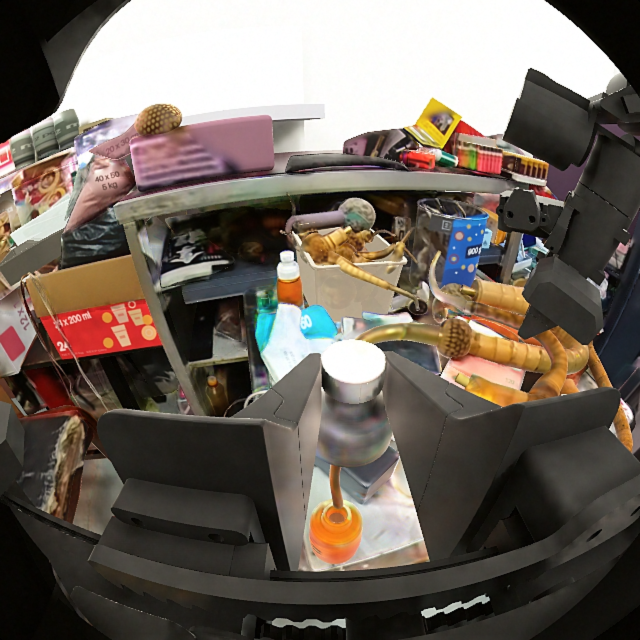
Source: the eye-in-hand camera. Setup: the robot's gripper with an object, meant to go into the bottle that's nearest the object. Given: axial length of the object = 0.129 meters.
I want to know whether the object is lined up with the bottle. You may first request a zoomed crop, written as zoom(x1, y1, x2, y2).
zoom(290, 460, 390, 560)
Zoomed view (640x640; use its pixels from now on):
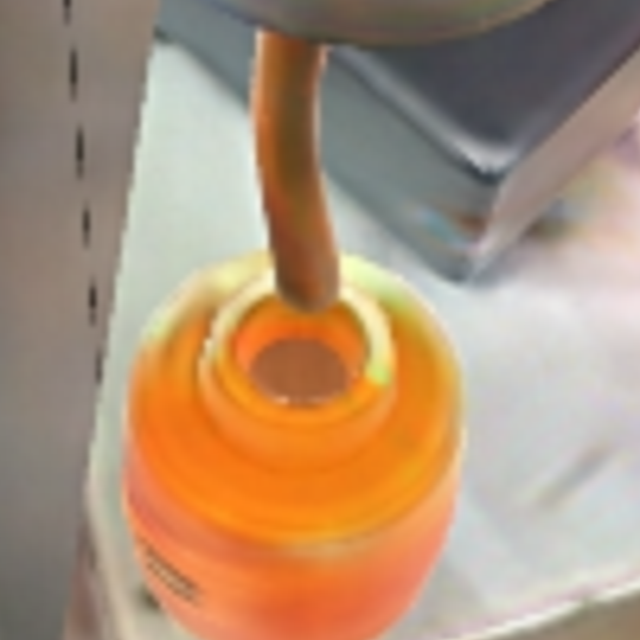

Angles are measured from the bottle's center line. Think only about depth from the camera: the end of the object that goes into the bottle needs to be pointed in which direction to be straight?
Away from the camera

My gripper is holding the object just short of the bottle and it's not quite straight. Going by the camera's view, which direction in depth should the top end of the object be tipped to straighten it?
Toward the camera

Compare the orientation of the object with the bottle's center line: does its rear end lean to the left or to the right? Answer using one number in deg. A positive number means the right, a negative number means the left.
+0.2

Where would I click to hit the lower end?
(308, 287)

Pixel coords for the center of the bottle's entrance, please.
(301, 344)

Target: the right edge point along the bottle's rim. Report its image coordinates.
(367, 347)

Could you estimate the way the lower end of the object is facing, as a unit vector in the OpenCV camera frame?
[0.01, 0.83, 0.56]

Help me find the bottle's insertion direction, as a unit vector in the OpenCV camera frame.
[0.02, 0.81, 0.58]

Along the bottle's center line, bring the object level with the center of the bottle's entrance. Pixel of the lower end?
(301, 361)
